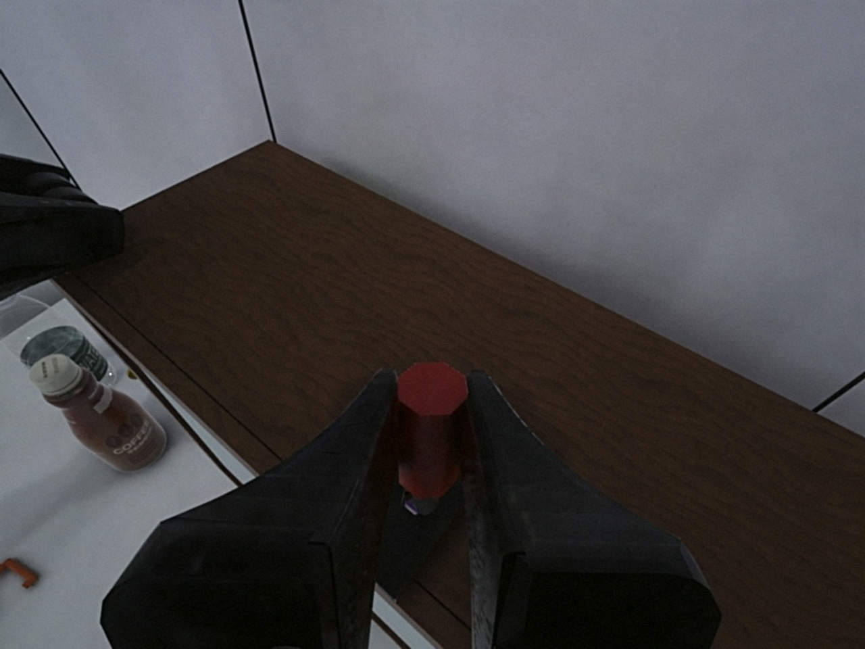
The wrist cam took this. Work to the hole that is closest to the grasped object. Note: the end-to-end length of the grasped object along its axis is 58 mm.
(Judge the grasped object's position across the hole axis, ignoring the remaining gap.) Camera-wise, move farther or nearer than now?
Farther

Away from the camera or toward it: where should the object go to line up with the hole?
Away from it

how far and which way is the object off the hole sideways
2.5 mm right

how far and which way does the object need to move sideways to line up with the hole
2.5 mm left

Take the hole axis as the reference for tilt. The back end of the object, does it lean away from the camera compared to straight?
Yes
